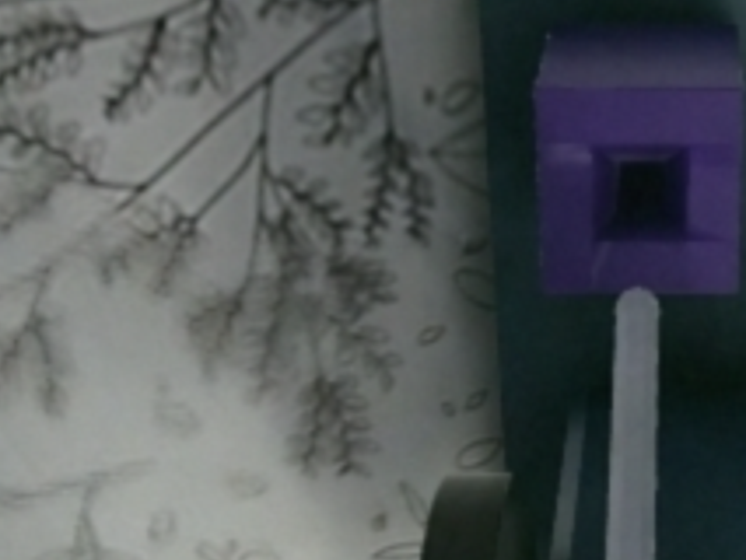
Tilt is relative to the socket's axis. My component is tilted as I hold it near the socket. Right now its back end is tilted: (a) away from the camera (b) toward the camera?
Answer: a
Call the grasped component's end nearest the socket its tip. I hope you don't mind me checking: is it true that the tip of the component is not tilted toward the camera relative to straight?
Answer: No
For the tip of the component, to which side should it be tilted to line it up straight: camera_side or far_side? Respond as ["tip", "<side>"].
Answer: ["tip", "far_side"]
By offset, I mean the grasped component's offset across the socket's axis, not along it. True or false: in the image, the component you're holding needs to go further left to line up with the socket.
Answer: True
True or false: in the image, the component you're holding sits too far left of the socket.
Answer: False
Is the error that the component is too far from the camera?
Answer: Yes
